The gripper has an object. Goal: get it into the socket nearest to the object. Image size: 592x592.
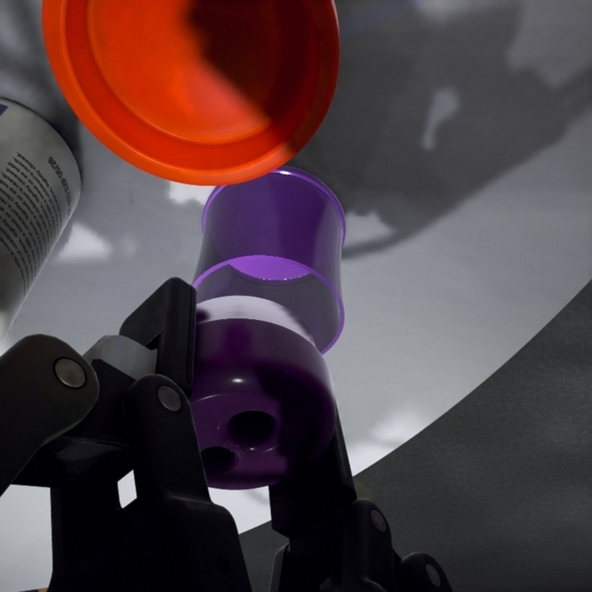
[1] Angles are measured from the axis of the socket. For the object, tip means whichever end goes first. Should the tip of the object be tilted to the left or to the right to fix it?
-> The tip should be tilted to the right.

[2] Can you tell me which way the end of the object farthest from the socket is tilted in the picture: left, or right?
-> Right

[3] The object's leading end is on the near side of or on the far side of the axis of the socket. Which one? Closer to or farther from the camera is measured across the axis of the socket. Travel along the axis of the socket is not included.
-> Far side

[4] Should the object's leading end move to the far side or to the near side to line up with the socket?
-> Near side

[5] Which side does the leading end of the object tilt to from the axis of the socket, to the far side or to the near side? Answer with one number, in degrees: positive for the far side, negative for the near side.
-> 5

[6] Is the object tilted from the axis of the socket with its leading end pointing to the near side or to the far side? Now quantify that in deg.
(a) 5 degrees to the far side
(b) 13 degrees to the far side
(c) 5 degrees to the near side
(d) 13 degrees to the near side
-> a

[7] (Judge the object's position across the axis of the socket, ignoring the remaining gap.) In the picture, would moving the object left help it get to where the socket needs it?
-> No

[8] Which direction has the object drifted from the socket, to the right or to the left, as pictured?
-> It has drifted to the left.
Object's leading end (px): [239, 356]
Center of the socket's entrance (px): [264, 317]
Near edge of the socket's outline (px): [272, 259]
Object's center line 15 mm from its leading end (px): [238, 399]
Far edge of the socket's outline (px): [258, 366]
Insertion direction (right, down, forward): [0.03, -0.67, 0.74]
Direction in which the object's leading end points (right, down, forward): [-0.06, -0.61, 0.79]
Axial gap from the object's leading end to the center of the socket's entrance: 0.0127 m
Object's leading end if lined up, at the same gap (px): [261, 352]
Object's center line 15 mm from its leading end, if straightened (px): [232, 402]
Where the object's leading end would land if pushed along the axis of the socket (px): [243, 321]
